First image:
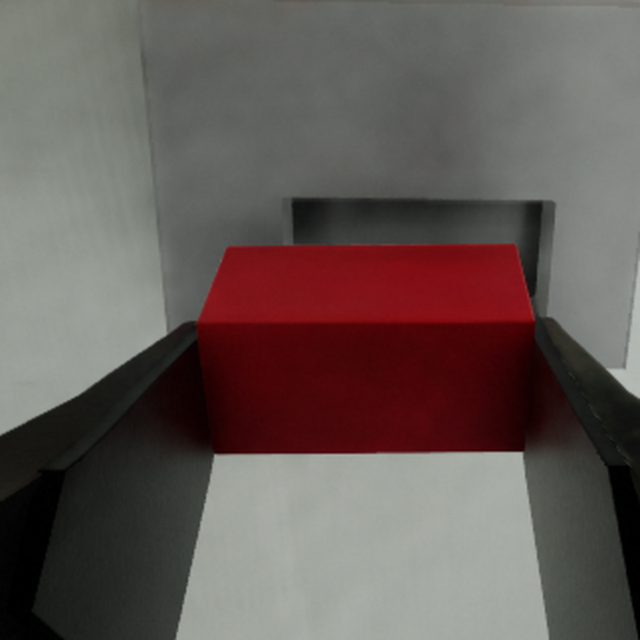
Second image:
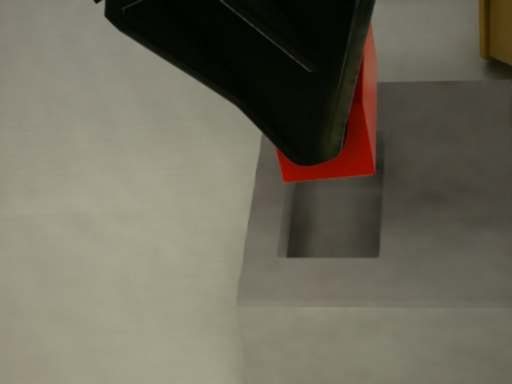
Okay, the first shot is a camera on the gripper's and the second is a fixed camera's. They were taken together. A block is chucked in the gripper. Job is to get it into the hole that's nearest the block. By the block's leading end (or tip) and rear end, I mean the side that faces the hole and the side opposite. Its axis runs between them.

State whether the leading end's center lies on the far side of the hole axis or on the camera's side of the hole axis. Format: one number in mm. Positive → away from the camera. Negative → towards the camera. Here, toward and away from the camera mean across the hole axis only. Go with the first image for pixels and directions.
-0.5
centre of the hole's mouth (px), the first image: [417, 265]
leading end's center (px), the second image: [332, 120]
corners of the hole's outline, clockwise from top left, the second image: [292, 132], [385, 131], [379, 257], [276, 257]
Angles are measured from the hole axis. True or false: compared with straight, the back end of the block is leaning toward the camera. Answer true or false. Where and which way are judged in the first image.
false
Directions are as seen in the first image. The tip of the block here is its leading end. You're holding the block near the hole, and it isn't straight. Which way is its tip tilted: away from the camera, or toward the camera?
toward
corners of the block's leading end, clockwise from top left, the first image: [225, 244], [516, 241], [510, 362], [238, 364]
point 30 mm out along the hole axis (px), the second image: [326, 109]
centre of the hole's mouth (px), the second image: [333, 191]
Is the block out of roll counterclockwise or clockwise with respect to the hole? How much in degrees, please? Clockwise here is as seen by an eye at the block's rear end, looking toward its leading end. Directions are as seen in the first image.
1 deg counterclockwise
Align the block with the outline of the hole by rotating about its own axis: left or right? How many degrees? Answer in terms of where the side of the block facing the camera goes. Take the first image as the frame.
1 deg right
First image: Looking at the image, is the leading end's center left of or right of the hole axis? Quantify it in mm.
8.3 mm left
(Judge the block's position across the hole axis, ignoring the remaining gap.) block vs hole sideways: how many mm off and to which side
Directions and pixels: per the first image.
8.3 mm, left
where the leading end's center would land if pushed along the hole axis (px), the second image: [337, 172]
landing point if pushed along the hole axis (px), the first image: [376, 262]
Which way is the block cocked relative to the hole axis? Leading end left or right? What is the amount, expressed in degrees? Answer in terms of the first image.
0 deg
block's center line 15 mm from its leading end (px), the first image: [370, 353]
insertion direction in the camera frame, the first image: [-0.01, -0.37, 0.93]
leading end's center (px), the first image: [373, 305]
